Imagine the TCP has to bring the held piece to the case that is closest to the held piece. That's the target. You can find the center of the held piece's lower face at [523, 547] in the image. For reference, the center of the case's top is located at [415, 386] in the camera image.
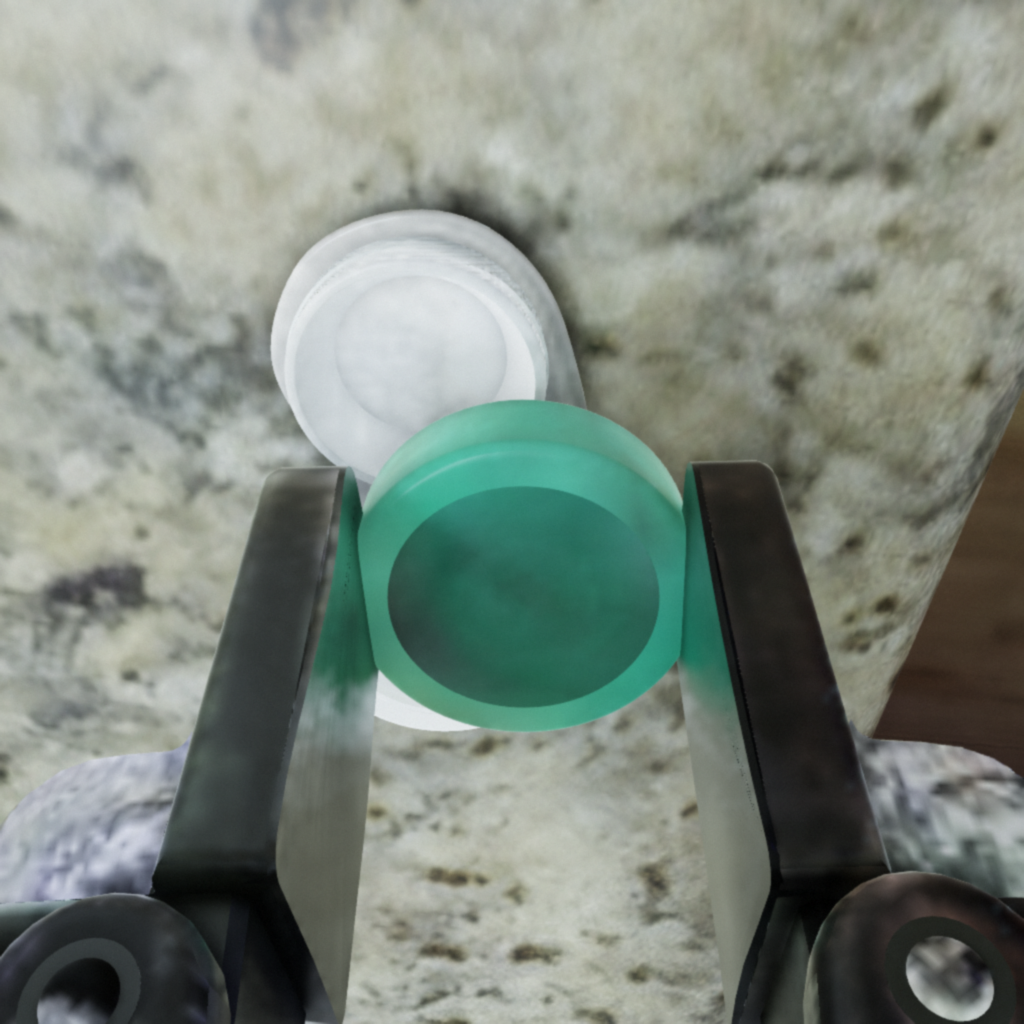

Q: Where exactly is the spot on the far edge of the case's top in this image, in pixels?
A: [409, 495]
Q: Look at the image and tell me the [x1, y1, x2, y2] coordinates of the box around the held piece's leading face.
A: [360, 397, 688, 674]
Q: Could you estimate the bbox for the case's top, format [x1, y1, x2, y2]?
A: [283, 260, 546, 495]
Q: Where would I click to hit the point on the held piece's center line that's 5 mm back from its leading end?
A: [523, 577]
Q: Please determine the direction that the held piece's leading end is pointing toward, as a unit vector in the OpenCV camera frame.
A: [0.01, -0.51, 0.86]
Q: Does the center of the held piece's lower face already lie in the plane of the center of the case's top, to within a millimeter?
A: no
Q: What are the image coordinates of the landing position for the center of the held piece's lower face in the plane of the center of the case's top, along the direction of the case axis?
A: [524, 457]
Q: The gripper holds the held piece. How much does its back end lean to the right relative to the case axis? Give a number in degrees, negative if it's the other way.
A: 0
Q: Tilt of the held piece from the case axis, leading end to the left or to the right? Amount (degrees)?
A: 0°
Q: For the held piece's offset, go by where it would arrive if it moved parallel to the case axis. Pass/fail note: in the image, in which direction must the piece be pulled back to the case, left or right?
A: Left
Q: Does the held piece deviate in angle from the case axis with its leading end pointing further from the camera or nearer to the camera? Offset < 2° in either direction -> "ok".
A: further
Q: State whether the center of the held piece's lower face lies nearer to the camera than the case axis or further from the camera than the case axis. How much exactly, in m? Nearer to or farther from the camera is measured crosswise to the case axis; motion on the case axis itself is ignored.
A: 0.0071 m further
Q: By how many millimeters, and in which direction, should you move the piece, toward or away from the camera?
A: 7.1 mm toward the camera
